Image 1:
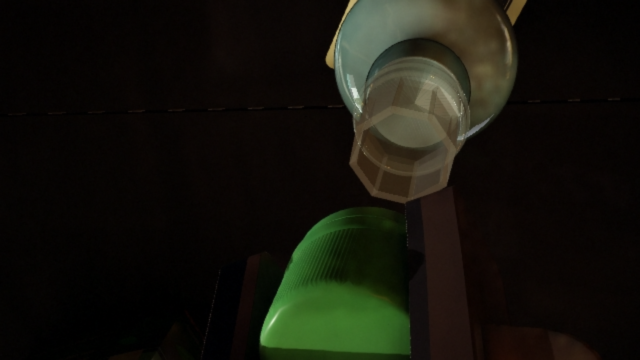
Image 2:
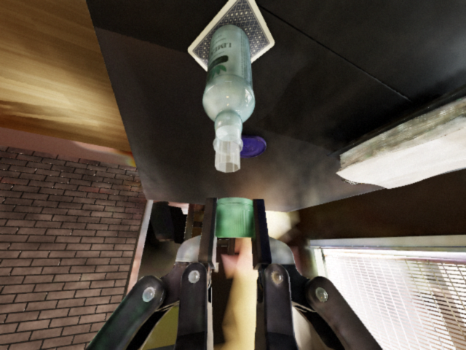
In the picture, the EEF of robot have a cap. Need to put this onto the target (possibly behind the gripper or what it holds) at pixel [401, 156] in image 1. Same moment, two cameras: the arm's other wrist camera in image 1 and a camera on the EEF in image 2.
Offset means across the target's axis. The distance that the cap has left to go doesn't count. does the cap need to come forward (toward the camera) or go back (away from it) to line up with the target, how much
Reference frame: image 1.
forward, 8.6 mm
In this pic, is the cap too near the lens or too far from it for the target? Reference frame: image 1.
Too far
